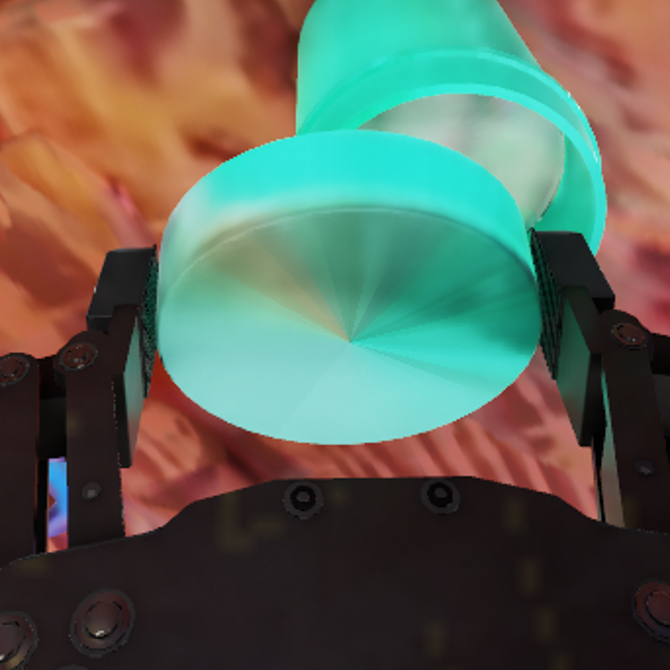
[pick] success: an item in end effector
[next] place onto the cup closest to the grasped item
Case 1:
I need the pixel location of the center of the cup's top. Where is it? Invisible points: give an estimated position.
[451, 221]

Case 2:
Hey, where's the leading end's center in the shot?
[343, 262]

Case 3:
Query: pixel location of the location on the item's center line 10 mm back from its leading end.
[347, 312]

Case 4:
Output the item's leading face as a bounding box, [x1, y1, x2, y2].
[160, 130, 526, 369]

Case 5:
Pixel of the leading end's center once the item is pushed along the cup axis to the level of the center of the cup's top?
[340, 228]

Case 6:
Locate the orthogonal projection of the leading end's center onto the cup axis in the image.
[460, 255]

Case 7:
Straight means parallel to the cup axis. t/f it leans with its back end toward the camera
false

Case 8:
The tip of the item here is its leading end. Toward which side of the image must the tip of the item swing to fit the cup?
Left
